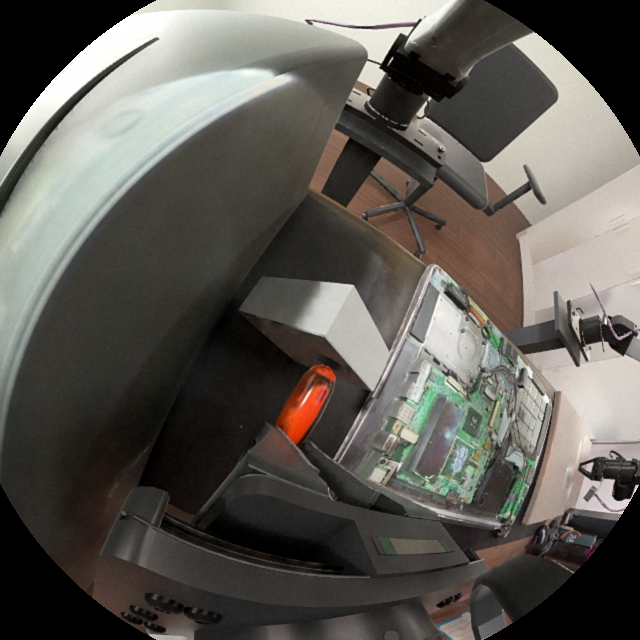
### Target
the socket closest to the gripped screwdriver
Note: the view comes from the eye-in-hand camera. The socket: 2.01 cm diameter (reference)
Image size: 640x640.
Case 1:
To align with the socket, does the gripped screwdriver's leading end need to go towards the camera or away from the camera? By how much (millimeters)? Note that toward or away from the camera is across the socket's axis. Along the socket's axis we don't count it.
Can't tell exactly from this view: probably between 5 mm towards and 5 mm away. A closer look or another angle would help.

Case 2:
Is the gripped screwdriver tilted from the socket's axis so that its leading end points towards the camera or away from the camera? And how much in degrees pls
0°

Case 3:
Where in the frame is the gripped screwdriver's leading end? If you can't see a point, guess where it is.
(327, 367)

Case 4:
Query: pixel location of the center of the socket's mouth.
(329, 363)

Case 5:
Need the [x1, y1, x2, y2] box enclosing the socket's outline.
[312, 352, 347, 372]

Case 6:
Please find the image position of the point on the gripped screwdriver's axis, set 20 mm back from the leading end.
(308, 400)

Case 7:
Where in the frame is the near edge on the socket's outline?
(331, 359)

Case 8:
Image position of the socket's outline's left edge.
(312, 353)

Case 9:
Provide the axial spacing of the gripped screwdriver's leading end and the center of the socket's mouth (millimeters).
2

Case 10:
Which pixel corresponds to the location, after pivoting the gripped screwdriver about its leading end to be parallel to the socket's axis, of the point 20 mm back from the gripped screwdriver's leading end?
(308, 400)

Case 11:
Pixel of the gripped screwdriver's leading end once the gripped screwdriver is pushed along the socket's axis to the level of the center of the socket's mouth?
(329, 363)
